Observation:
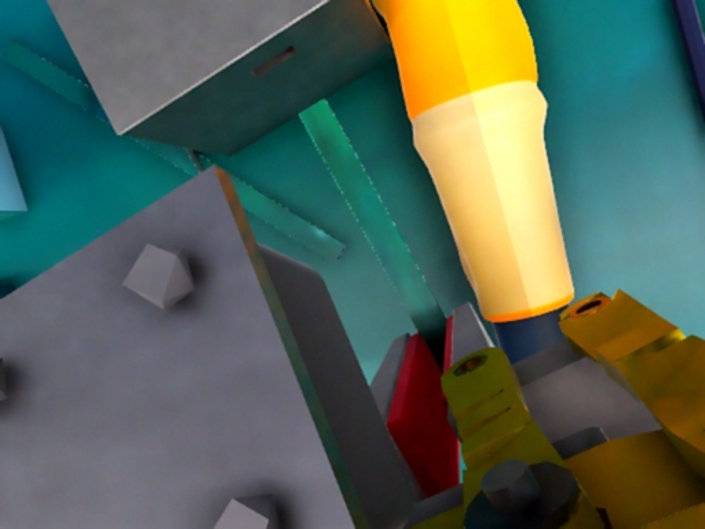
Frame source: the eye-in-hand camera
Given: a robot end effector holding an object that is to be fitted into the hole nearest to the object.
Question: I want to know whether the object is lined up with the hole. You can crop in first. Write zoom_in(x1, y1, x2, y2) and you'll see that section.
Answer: zoom_in(190, 0, 440, 250)
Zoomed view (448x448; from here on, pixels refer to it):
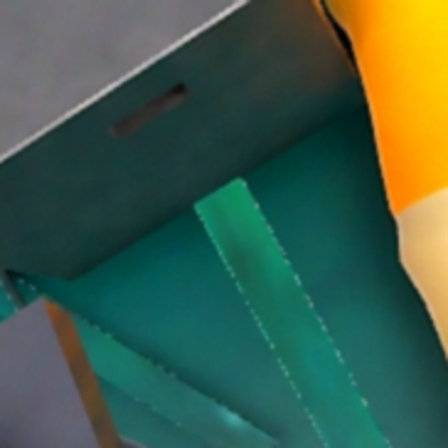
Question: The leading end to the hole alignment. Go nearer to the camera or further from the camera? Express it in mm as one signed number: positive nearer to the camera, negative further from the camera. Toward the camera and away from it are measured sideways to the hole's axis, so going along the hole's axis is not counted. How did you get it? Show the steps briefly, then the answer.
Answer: Leading end at (217, 191), hole at (150, 111)
Gap along the axis ≈ 15.7 mm
Pushed straight in, it lands at (167, 96)
Its miss has a component of 5.2 px nearer to the camera
Scale that way ≈ 2.43 px/mm
Offset = 5.2 / 2.43 = 2.1 mm
So: -2.1
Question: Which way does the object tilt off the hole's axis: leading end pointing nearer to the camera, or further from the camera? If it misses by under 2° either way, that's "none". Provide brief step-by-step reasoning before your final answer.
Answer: If it were straight, the object would be seen about 75° from end-on
It's seen about 75° from end-on
Its back end leans 75 - 75 = 0°
So: none
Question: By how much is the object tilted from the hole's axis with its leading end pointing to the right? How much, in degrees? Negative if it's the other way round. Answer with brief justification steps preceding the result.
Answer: Leading end at (217, 191)
30 mm back along its center line: (317, 372)
If it were straight, that would be at (314, 373)
The difference has a component of 2.8 px to the right
At about 6.9 px/mm, that's 2.8 / 6.9 = 0.4 mm
Its back end leans asin(0.4 / 30) = 1° that way, so its leading end points to the left
So: -1
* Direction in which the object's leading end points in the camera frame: [-0.48, -0.88, 0.02]
